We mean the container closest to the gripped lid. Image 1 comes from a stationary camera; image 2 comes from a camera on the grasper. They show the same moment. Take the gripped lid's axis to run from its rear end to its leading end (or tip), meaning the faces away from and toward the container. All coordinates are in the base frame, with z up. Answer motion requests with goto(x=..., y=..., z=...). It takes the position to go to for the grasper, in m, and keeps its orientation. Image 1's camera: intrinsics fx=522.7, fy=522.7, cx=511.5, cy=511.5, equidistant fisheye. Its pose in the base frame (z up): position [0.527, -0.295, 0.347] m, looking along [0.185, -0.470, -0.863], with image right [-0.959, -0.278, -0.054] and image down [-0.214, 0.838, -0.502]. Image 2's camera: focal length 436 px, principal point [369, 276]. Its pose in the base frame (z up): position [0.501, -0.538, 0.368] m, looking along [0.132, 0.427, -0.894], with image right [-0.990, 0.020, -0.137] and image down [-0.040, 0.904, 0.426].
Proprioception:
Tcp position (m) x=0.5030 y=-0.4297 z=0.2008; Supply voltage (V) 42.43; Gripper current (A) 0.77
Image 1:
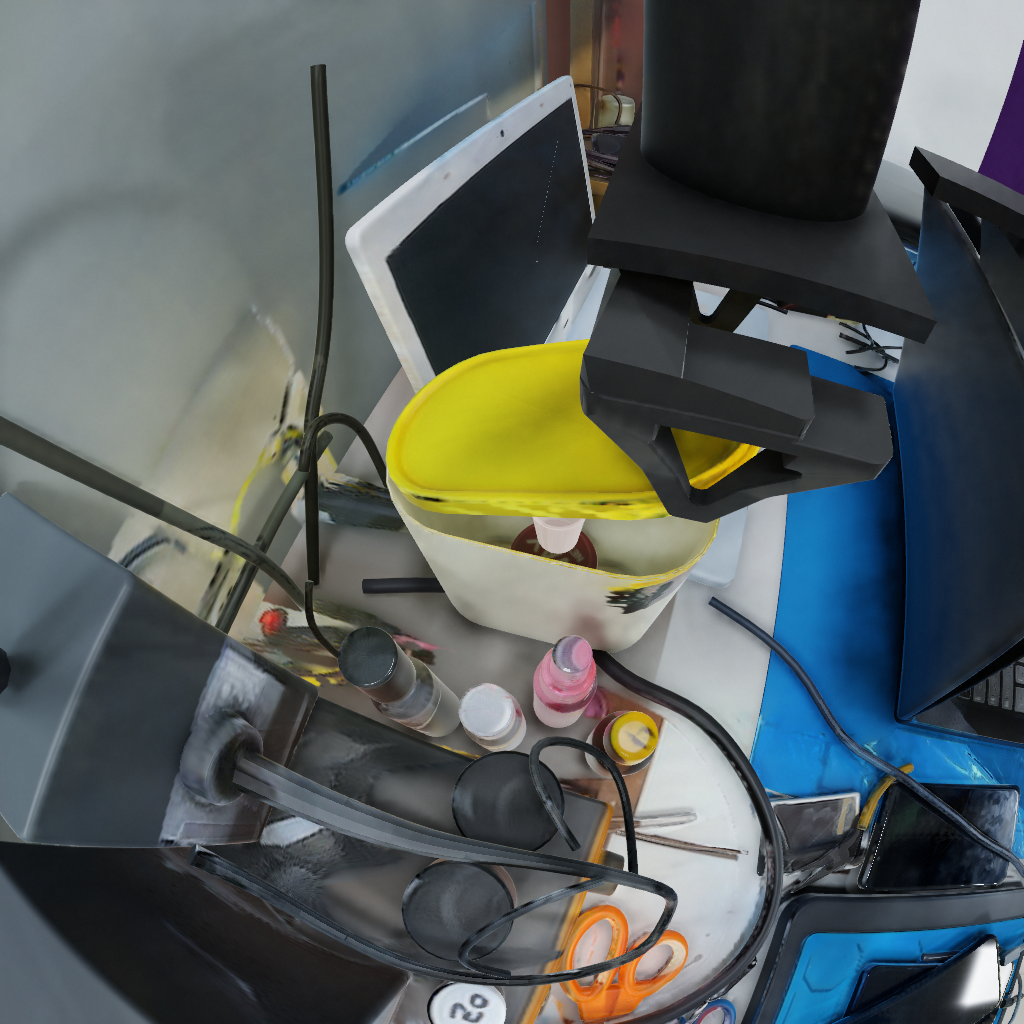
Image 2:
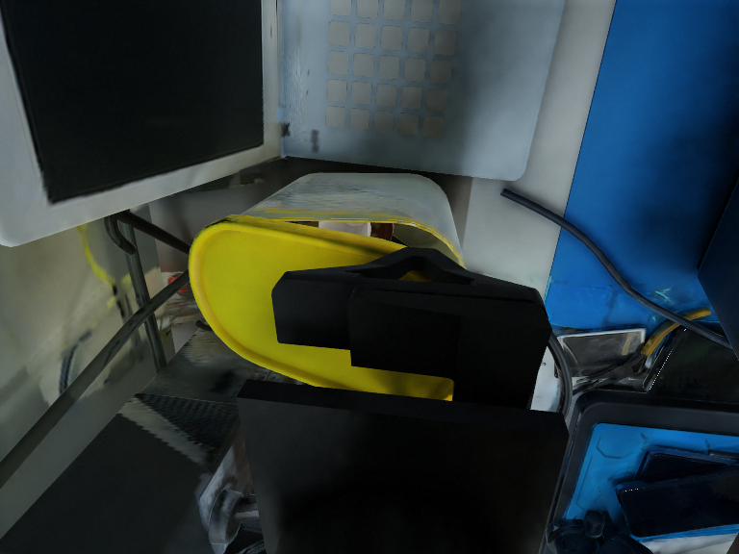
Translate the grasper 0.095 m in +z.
goto(x=0.5030, y=-0.4297, z=0.2958)
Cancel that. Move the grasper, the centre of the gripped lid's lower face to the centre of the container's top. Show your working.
Now at x=0.5030 y=-0.4297 z=0.2008
Move by x=0.0017 y=0.0043 z=-0.0324
x: 0.5030 + 0.0017 = 0.5047
y: -0.4297 + 0.0043 = -0.4254
z: 0.2008 - 0.0324 = 0.1684
Final answer: goto(x=0.5047, y=-0.4254, z=0.1684)
